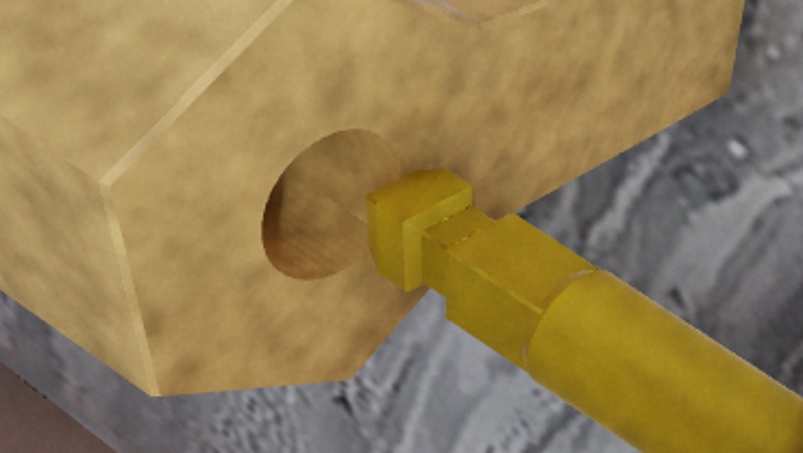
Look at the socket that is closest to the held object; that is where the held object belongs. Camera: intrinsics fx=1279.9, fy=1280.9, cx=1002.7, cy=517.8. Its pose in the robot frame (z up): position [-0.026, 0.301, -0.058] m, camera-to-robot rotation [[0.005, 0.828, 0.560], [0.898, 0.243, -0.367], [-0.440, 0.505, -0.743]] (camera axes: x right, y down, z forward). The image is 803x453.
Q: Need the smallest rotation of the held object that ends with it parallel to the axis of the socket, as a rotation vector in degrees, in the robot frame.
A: [1, 0, 1]
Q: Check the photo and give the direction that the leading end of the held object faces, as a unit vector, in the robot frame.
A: [-0.39, -0.92, 0.01]
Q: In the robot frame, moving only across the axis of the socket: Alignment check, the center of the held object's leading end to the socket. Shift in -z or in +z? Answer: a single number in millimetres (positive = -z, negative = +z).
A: -6
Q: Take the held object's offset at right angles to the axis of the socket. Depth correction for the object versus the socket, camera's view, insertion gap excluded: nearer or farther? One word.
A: nearer
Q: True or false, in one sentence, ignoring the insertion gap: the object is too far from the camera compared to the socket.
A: True, it is too far from the camera.
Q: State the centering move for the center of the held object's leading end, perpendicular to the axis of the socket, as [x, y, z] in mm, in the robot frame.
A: [-2.4, 1.0, 6.3]
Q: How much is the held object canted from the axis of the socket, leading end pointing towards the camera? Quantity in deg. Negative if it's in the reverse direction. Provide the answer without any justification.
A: 1
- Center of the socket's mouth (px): (334, 206)
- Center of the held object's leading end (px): (391, 207)
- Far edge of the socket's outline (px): (380, 235)
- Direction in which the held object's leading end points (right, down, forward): [-0.83, -0.54, 0.11]
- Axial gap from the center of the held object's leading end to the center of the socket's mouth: 0 mm
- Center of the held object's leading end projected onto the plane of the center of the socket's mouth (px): (391, 207)
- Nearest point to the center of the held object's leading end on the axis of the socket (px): (335, 206)
